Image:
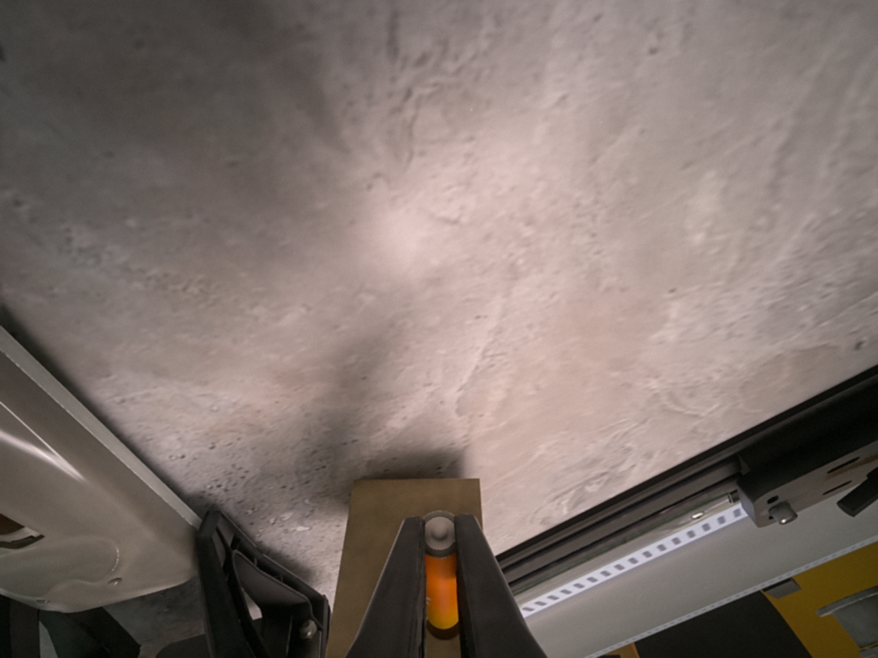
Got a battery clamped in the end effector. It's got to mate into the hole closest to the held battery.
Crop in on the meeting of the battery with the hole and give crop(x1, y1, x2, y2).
crop(390, 528, 520, 658)
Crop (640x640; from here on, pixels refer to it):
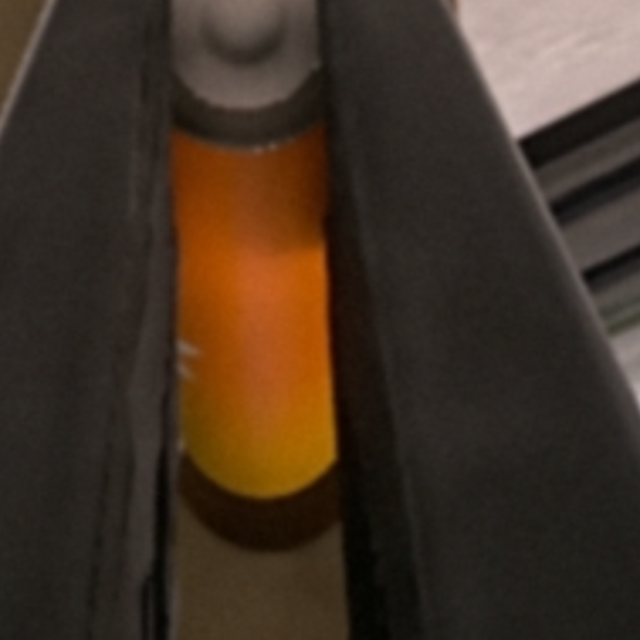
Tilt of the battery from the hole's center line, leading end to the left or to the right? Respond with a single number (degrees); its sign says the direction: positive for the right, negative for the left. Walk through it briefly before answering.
Leading end at (263, 396)
30 mm back along its center line: (250, 158)
If it were straight, that would be at (244, 209)
The difference has a component of 6.7 px to the right
At about 21.26 px/mm, that's 6.7 / 21.26 = 0.3 mm
Its tail end leans asin(0.3 / 30) = 1° that way, so its leading end points to the left
=> -1
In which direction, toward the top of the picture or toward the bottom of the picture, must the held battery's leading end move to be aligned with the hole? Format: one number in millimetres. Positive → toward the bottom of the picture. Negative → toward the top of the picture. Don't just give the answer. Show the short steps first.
Leading end at (263, 396), hole at (268, 427)
Gap along the axis ≈ 4.3 mm
Pushed straight in, it lands at (265, 417)
Its miss has a component of 10.1 px toward the top of the picture
Scale that way ≈ 20.2 px/mm
Offset = 10.1 / 20.2 = 0.5 mm
=> 0.5
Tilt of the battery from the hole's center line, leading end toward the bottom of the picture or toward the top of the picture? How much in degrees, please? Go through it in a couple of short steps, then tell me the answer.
Leading end at (263, 396)
30 mm back along its center line: (250, 158)
If it were straight, that would be at (244, 209)
The difference has a component of 52.0 px toward the top of the picture
At about 22.95 px/mm, that's 52.0 / 22.95 = 2.3 mm
Its tail end leans asin(2.3 / 30) = 4° that way, so its leading end points toward the bottom of the picture
=> 4 deg down
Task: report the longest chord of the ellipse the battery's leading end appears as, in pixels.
206
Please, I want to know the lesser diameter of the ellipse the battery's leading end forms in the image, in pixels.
182
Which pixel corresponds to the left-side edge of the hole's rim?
(164, 429)
